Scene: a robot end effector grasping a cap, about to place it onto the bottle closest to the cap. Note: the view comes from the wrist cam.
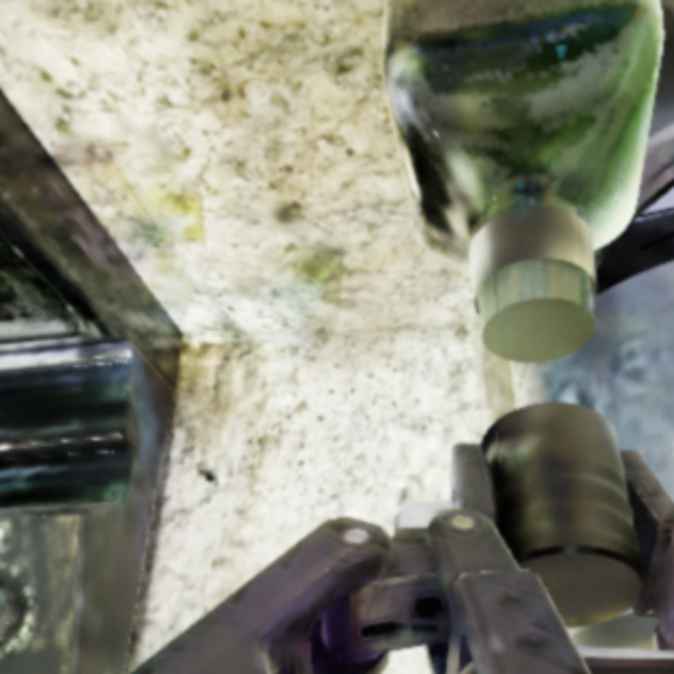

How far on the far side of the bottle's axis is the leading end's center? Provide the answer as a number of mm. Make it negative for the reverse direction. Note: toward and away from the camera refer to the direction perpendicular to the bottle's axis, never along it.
0.7
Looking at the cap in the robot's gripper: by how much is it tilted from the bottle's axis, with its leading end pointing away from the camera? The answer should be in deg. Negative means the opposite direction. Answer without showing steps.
15
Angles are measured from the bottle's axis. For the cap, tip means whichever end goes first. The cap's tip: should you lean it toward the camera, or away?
toward
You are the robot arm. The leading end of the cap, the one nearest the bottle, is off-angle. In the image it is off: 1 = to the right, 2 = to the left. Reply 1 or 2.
2
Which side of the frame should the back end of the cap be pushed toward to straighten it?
Left
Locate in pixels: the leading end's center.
[547, 449]
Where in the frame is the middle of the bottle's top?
[537, 332]
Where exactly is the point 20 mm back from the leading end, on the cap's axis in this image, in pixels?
[556, 520]
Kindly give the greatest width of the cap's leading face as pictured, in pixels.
138 px
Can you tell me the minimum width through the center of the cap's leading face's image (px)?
88 px
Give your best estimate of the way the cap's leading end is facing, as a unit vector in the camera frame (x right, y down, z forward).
[0.05, -0.75, 0.66]
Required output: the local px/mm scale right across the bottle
4.1
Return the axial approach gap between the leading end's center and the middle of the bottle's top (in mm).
31.8 mm
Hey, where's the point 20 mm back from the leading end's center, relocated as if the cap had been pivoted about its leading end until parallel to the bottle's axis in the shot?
[554, 532]
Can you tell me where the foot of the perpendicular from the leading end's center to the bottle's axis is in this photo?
[547, 448]
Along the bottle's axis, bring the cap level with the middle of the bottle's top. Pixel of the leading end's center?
[536, 334]
